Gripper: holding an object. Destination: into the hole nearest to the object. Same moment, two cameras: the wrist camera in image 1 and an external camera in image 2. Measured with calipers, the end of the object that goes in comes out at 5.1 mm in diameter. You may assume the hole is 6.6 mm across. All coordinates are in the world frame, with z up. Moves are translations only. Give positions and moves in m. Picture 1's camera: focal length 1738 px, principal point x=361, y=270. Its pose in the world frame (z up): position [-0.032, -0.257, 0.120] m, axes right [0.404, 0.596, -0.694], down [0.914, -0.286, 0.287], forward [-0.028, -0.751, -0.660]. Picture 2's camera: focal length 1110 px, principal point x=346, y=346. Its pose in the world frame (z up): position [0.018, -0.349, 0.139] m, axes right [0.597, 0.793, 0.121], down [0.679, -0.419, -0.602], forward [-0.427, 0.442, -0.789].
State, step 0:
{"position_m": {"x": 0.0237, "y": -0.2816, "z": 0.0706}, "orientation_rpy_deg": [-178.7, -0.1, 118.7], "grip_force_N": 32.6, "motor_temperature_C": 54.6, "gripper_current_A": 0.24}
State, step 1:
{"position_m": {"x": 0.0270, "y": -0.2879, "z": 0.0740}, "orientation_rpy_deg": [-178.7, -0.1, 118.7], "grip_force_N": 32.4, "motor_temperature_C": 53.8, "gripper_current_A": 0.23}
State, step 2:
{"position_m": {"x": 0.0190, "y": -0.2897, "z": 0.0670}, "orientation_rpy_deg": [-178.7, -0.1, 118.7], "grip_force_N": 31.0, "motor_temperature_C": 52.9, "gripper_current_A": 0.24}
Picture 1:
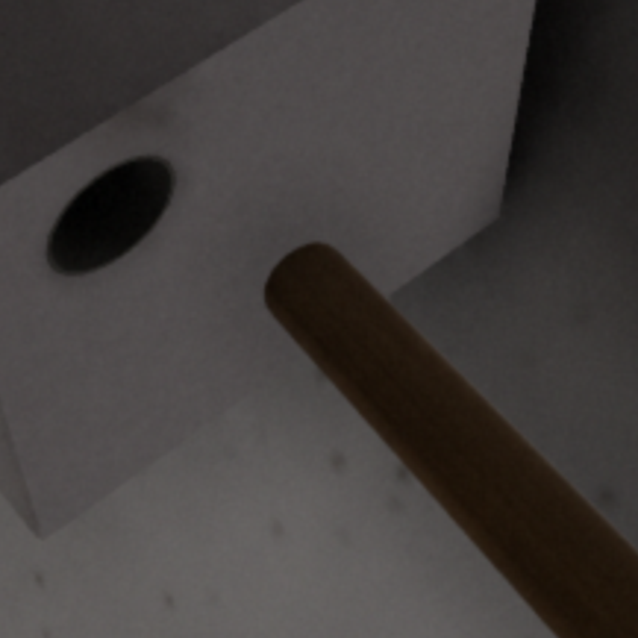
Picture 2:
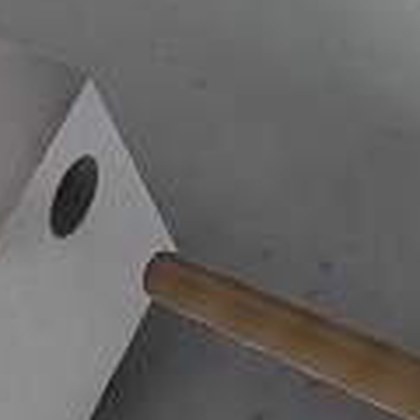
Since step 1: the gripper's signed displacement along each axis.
{"x": -0.0080, "y": -0.0018, "z": -0.0070}
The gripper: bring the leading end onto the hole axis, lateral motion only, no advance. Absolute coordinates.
{"x": 0.0192, "y": -0.2901, "z": 0.0725}
